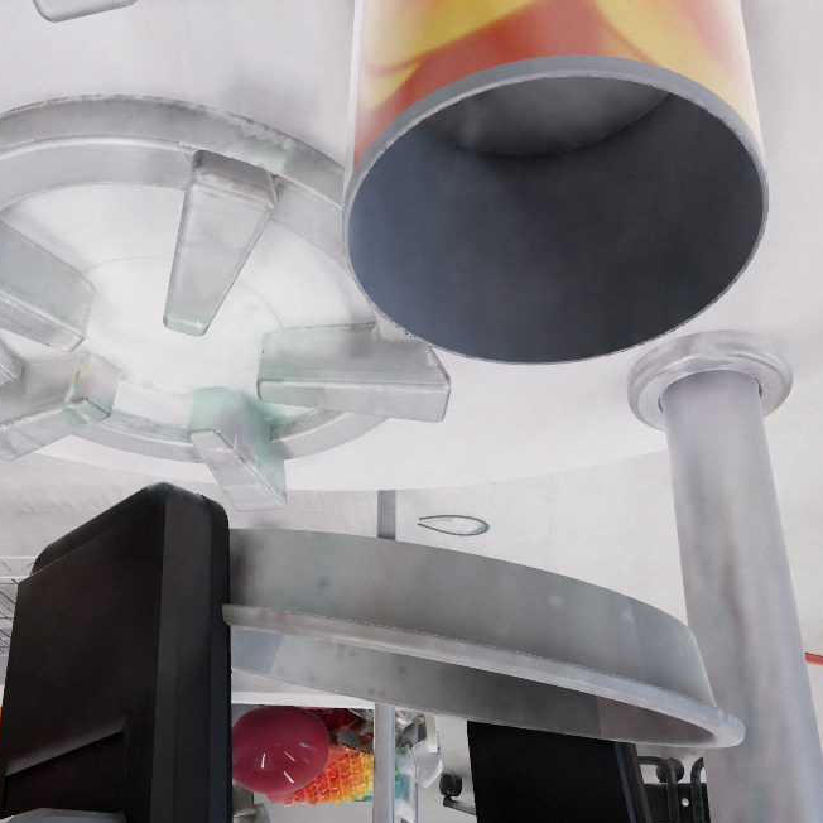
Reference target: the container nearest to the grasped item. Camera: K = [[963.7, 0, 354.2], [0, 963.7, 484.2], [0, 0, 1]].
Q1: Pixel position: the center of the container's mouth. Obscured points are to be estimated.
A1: (547, 245)
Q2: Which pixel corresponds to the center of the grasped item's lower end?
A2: (424, 603)
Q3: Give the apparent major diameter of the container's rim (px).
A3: 415
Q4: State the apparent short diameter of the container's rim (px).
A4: 282
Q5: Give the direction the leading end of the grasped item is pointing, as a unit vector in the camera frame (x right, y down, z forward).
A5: [0.18, -0.94, 0.27]
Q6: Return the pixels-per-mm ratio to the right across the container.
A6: 6.7
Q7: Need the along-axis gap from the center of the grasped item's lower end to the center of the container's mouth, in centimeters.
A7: 6.38
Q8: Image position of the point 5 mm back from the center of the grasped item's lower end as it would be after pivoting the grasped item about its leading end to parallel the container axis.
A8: (422, 647)
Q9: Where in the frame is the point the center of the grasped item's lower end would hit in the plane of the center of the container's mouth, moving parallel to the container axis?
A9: (436, 175)
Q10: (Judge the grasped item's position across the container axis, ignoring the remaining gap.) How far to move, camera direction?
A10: 15.3 mm away from the camera.
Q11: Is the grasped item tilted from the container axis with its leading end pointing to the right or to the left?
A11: right
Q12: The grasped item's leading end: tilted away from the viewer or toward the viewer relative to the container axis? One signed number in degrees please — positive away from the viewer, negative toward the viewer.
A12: -11
